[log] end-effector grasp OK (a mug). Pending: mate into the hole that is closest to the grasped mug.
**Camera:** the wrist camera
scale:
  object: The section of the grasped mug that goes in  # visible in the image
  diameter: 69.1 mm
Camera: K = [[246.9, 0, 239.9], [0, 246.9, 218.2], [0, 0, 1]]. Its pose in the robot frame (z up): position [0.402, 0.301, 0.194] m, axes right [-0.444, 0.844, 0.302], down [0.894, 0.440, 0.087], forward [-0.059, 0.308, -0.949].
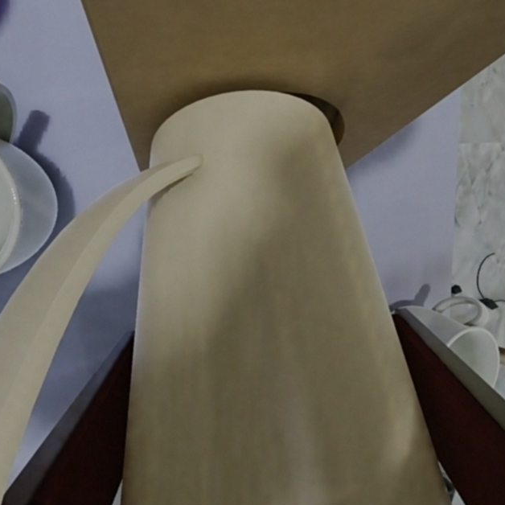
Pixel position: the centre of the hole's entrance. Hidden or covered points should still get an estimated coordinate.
(259, 152)

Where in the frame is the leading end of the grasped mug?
(241, 156)

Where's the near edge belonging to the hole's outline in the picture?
(255, 94)

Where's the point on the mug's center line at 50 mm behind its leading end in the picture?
(256, 286)

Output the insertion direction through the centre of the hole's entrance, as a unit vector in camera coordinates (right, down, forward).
[-0.11, -0.96, 0.25]

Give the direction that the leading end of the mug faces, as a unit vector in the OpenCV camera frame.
[-0.10, -0.95, 0.29]

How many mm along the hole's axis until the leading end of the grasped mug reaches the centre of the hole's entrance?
5.9 mm

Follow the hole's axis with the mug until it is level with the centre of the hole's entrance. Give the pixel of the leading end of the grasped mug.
(240, 143)

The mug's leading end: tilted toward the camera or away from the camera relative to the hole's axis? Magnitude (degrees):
away, 2 degrees

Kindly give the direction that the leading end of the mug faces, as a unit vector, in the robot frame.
[-0.83, -0.41, -0.39]

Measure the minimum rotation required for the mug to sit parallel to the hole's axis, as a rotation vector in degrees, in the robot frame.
[-1, 2, 1]

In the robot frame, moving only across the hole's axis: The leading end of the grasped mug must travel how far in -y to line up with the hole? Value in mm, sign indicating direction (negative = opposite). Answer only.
-10.3

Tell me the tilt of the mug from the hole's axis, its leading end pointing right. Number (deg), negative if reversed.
1

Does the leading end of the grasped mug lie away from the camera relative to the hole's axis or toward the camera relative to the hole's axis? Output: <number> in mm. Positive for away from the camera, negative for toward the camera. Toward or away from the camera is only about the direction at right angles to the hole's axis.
-9.6

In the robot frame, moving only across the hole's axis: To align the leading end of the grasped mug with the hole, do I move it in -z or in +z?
-z
